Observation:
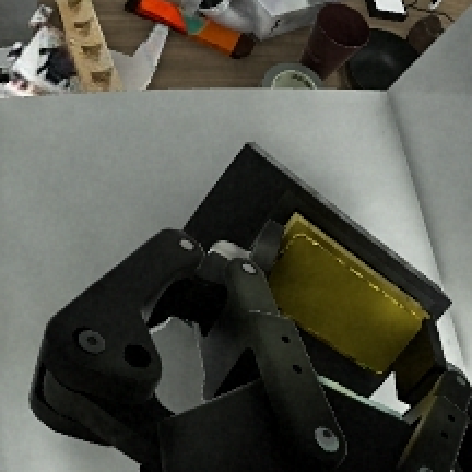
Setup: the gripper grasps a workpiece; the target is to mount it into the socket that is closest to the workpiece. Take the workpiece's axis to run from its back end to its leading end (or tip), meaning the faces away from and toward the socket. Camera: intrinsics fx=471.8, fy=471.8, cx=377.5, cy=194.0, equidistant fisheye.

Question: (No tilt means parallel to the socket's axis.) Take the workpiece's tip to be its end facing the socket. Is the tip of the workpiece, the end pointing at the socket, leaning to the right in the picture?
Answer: No

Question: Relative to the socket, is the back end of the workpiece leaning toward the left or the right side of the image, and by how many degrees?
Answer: Toward the right side, 4 degrees
